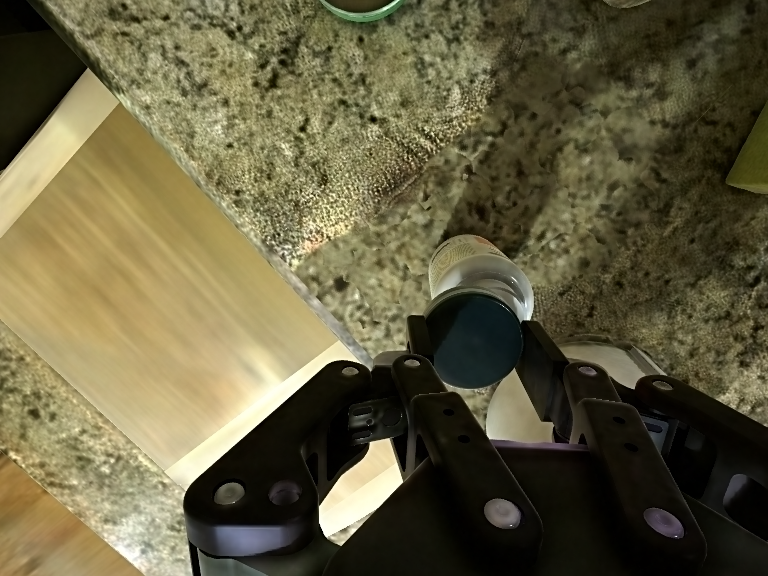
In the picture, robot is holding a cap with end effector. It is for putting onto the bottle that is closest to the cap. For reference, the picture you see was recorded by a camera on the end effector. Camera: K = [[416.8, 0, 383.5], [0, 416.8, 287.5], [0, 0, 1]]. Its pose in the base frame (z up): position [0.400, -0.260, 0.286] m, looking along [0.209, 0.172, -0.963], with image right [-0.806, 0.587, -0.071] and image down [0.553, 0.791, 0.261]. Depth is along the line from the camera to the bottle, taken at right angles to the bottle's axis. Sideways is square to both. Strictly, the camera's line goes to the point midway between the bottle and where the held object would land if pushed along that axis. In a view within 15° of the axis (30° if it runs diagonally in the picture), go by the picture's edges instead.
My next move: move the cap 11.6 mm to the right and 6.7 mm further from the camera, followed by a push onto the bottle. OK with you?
Yes. It's already straight, so go ahead.
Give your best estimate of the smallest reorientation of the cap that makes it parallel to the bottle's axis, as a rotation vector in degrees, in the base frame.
[1, 1, 0]
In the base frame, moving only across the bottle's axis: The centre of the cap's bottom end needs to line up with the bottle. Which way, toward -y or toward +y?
+y
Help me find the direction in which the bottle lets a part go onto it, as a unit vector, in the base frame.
[0.00, 0.00, -1.00]
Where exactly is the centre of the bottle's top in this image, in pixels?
[491, 320]
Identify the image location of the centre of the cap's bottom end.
[466, 331]
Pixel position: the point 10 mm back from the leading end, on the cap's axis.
[470, 341]
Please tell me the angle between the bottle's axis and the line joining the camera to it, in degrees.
22
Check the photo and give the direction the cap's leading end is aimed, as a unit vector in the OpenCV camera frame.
[0.05, -0.27, 0.96]
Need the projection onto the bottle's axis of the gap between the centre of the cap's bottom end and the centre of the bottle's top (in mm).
18.4
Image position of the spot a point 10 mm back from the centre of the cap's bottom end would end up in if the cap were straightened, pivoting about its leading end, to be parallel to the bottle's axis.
[469, 340]
